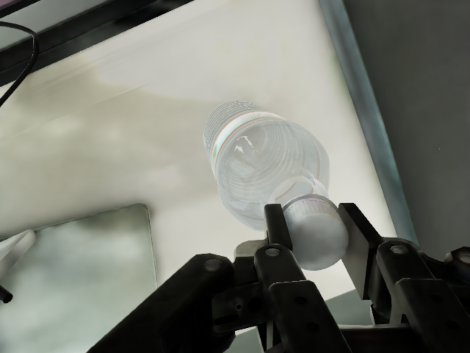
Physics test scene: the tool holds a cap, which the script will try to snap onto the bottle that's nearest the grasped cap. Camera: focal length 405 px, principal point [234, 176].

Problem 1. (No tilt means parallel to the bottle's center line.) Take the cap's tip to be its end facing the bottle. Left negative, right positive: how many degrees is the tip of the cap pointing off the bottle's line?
7.1°

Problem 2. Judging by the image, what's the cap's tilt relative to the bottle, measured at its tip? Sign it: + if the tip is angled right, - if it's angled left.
7.1°

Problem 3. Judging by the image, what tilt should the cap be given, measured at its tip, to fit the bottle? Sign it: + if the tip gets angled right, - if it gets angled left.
-7.1°

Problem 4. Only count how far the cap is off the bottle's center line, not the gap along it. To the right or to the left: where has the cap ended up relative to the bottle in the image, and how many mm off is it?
To the right, 3 mm

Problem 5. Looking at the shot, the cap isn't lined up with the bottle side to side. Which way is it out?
Right

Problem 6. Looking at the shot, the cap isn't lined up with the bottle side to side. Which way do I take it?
Left

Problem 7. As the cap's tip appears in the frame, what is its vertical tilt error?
Tip tilted up

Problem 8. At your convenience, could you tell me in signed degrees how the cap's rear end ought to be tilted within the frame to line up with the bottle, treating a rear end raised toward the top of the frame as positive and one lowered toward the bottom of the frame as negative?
+4.4°

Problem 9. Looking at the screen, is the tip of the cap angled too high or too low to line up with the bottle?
Too high

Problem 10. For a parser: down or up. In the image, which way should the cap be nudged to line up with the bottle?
up

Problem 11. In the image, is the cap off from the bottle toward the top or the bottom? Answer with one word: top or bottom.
bottom

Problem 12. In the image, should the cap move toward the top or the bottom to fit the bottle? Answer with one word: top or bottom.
top
